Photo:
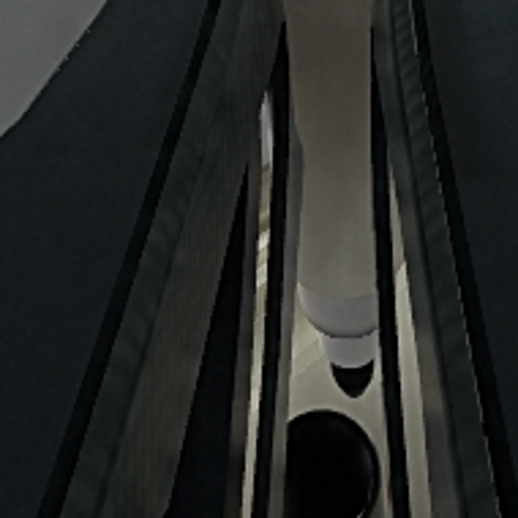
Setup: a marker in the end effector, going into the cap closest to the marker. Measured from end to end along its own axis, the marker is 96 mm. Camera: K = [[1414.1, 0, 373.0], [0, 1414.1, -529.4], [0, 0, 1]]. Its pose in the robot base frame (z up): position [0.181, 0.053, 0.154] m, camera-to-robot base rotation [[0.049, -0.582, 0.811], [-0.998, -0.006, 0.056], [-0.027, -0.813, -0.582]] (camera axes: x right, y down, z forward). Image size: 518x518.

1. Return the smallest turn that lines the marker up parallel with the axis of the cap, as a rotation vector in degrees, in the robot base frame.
[1, -10, 0]
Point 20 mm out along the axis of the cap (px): (306, 372)
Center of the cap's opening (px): (319, 474)
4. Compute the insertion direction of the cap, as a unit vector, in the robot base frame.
[0.00, 0.00, -1.00]
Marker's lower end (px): (354, 390)
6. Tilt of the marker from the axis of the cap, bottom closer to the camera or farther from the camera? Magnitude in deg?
Closer, 10°
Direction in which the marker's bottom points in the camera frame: [0.03, 0.90, 0.44]
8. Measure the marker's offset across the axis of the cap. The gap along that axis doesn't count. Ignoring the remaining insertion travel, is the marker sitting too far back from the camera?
Yes.
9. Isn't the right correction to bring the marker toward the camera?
Yes
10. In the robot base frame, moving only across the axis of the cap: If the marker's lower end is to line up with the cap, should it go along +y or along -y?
+y
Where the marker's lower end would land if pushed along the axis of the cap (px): (355, 406)
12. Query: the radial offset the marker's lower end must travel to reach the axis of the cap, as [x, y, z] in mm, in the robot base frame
[-5.4, 2.8, 0.0]
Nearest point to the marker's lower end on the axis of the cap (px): (317, 459)
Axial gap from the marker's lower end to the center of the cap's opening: 3.3 mm
